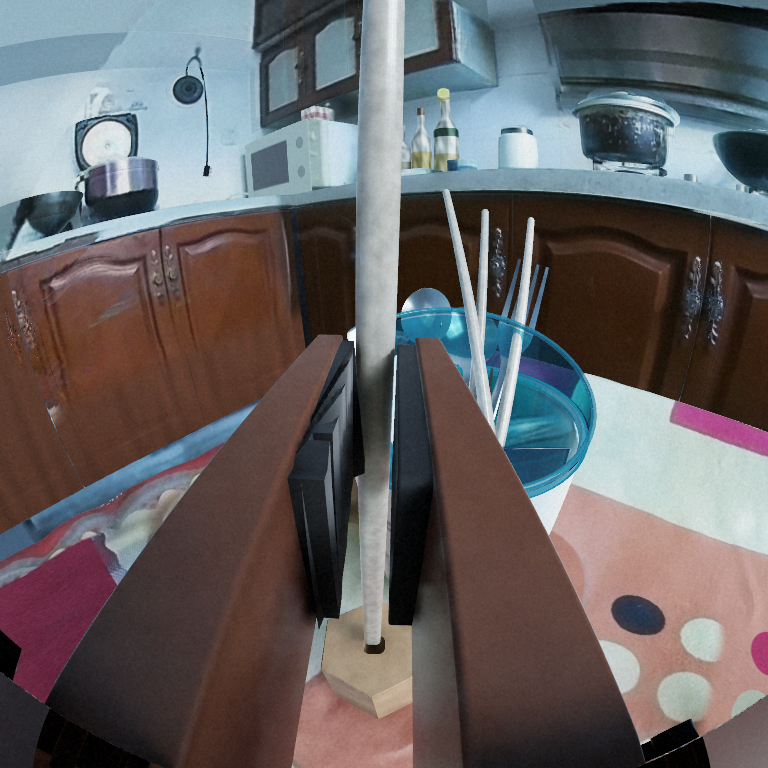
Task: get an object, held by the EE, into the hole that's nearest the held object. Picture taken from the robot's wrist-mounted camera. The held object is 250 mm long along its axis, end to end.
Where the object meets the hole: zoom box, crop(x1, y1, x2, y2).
crop(320, 570, 420, 670)
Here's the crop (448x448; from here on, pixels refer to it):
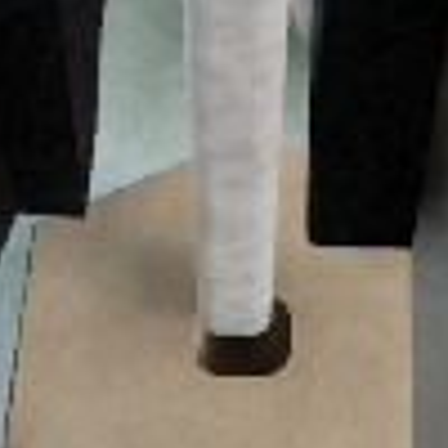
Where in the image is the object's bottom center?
(234, 305)
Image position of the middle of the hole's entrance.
(242, 335)
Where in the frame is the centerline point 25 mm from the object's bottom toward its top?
(235, 211)
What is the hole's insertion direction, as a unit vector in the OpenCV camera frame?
[0.05, 0.90, 0.43]
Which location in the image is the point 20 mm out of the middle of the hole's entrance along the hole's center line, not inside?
(226, 247)
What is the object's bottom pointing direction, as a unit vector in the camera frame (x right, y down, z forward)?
[-0.03, 0.85, 0.52]
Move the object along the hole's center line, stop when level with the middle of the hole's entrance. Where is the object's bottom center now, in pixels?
(239, 328)
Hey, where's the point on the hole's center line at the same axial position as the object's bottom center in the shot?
(238, 313)
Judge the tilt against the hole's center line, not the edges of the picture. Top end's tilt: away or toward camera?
toward
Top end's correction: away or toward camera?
away
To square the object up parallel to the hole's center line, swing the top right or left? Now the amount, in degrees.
3.3 deg left
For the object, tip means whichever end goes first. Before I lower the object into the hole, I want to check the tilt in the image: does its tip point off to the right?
No
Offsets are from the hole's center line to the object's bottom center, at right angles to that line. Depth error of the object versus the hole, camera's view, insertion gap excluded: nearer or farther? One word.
farther
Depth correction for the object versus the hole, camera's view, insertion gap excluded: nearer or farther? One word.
nearer
